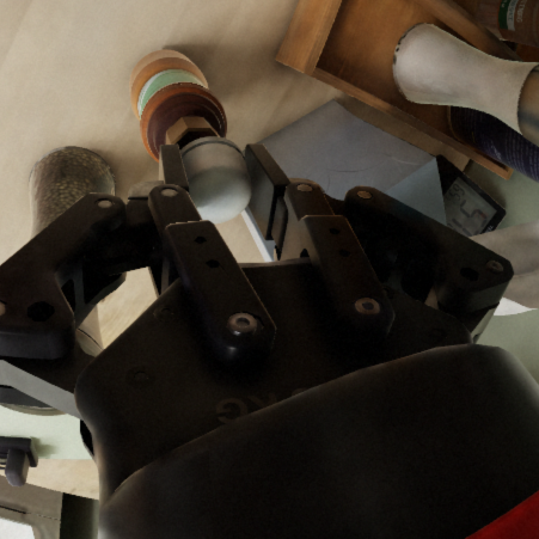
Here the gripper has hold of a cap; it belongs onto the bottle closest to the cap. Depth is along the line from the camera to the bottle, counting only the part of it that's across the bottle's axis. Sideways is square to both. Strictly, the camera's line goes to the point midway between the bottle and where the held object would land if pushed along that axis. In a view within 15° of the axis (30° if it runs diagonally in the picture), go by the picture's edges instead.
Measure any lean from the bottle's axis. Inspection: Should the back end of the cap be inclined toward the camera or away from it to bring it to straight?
The back end should be inclined 10° toward the camera.
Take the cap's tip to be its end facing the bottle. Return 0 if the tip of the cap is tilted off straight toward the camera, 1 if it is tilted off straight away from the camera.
0
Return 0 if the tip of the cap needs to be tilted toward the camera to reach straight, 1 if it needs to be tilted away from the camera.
1
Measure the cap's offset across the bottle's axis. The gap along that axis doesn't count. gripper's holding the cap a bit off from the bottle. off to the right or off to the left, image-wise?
to the right
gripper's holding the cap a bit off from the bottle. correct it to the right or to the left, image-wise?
to the left
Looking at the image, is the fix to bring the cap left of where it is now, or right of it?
The fix is to bring it left.
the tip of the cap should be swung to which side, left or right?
left
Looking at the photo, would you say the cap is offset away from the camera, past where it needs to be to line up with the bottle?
Yes
